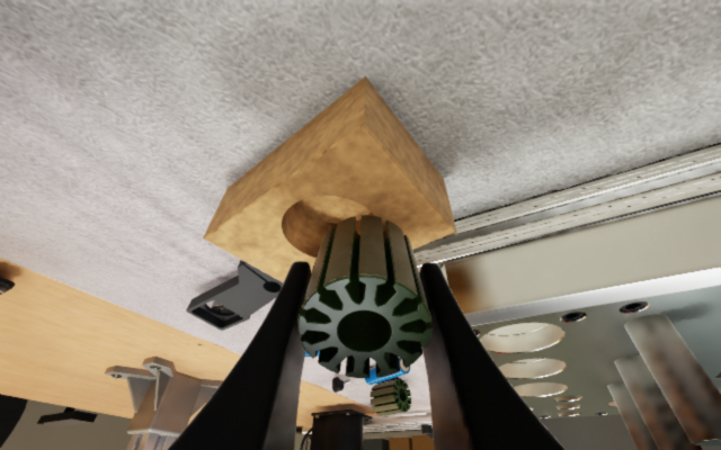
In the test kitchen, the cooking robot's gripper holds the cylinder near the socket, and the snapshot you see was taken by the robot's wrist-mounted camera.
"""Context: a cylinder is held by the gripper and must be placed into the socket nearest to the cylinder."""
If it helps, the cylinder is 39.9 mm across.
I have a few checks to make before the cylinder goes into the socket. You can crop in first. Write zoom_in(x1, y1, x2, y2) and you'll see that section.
zoom_in(280, 160, 560, 440)
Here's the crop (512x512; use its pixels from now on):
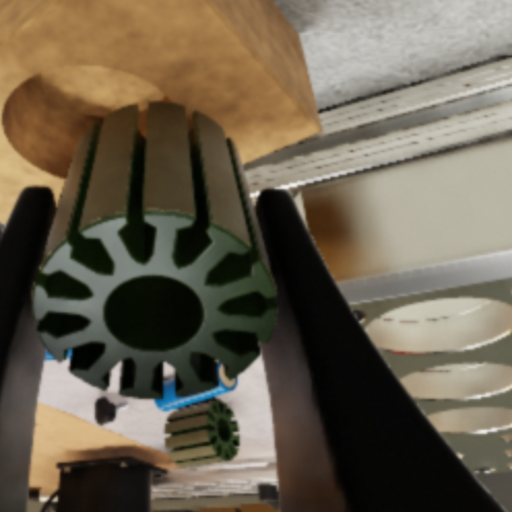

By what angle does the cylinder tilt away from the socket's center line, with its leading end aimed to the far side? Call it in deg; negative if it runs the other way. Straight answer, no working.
23

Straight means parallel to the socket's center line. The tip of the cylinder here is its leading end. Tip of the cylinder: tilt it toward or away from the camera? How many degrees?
Toward, 23°

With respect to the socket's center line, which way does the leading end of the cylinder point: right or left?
right
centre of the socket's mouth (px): [93, 131]
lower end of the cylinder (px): [156, 180]
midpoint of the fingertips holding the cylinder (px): [155, 212]
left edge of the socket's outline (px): [2, 125]
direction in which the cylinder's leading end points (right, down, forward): [0.02, -0.42, 0.91]
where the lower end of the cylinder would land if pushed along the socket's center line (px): [157, 134]
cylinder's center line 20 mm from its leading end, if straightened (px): [154, 258]
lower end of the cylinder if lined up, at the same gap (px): [87, 177]
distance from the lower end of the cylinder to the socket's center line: 15.9 mm
